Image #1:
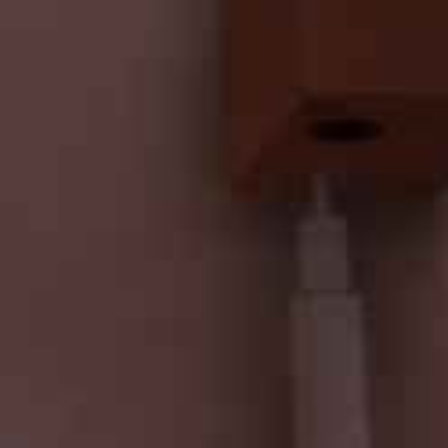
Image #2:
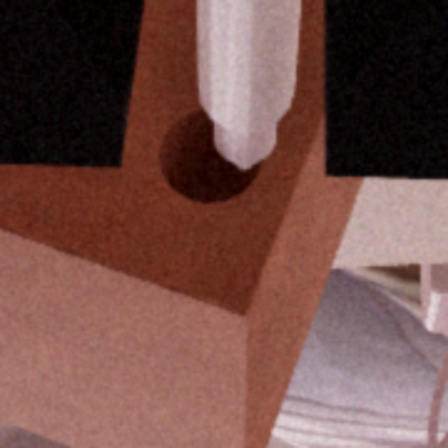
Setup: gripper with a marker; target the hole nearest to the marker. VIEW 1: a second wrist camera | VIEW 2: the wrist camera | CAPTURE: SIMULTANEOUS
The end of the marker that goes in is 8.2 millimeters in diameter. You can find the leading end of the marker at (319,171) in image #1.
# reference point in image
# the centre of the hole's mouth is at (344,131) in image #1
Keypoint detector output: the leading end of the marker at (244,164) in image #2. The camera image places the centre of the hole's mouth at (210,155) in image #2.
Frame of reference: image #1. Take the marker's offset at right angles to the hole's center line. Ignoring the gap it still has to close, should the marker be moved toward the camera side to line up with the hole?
No

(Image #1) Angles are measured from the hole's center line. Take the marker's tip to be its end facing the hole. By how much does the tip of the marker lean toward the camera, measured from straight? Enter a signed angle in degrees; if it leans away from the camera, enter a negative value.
-3.4°

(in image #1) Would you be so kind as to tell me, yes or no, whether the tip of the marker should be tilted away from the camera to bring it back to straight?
No
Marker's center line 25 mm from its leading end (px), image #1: (329,375)
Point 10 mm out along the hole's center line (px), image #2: (209,103)
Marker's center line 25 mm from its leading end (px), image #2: (248,37)
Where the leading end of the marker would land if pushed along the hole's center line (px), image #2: (243,194)
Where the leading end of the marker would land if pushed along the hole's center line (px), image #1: (316,124)

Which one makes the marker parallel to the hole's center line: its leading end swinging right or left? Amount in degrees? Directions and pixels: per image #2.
Right, 0.3°
